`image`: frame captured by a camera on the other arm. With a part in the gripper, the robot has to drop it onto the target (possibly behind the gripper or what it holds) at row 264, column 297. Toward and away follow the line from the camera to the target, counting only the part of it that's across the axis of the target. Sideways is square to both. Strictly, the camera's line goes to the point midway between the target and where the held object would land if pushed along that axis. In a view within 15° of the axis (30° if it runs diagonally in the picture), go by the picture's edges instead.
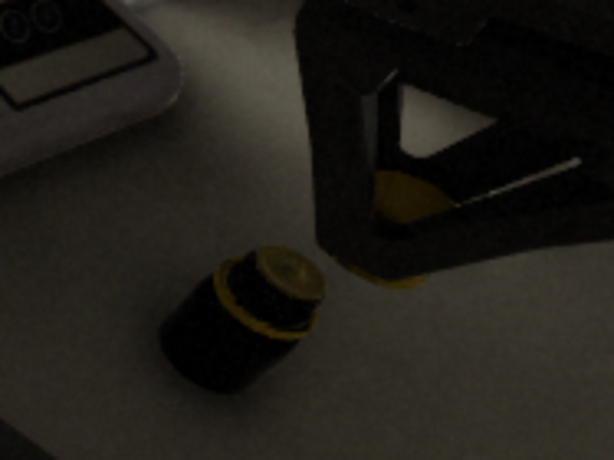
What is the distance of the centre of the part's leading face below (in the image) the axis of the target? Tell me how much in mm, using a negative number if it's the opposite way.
7
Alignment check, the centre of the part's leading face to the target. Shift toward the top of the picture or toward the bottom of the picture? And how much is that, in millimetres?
7 mm up
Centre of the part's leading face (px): (369, 249)
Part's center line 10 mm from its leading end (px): (391, 224)
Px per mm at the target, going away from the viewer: 2.7
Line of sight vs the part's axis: 50°
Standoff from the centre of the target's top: 19 mm
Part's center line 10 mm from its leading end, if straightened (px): (394, 226)
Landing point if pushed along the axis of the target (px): (324, 288)
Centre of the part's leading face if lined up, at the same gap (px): (339, 224)
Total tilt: 3°
